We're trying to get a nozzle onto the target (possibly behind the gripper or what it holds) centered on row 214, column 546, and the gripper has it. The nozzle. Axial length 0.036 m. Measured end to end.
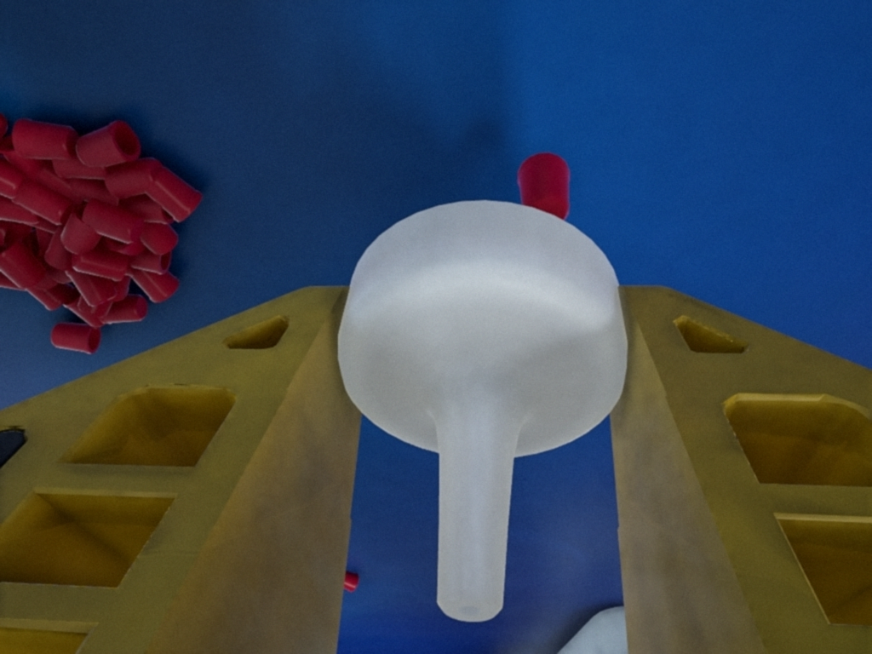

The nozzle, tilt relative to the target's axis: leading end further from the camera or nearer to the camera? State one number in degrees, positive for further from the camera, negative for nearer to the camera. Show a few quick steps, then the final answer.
Leading end at [482, 310]
30 mm back along its center line: [472, 543]
If it were straight, that would be at [477, 549]
The difference has a component of 5.3 px nearer to the camera
At about 4.91 px/mm, that's 5.3 / 4.91 = 1.1 mm
Its tail end leans asin(1.1 / 30) = 2° that way, so its leading end points further from the camera
So: 2
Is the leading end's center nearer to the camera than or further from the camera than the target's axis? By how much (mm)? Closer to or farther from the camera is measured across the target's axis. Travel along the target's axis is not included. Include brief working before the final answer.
Leading end at [482, 310], target at [546, 214]
Gap along the axis ≈ 27.6 mm
Pushed straight on, it lands at [485, 175]
Its miss has a component of 41.9 px nearer to the camera
Scale that way ≈ 5.4 px/mm
Offset = 41.9 / 5.4 = 7.8 mm
So: 7.8 mm nearer
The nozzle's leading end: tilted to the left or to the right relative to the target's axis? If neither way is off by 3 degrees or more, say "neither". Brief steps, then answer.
Leading end at [482, 310]
30 mm back along its center line: [472, 543]
If it were straight, that would be at [477, 549]
The difference has a component of 4.5 px to the left
At about 11.09 px/mm, that's 4.5 / 11.09 = 0.4 mm
Its tail end leans asin(0.4 / 30) = 1° that way, so its leading end points to the right
So: neither
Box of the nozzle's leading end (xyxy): [351, 198, 619, 394]
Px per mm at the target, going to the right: 6.6
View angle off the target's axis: 38 degrees
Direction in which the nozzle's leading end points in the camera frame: [0.08, -0.71, 0.70]
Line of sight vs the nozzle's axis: 44 degrees
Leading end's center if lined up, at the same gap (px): [556, 350]
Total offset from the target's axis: 11.8 mm
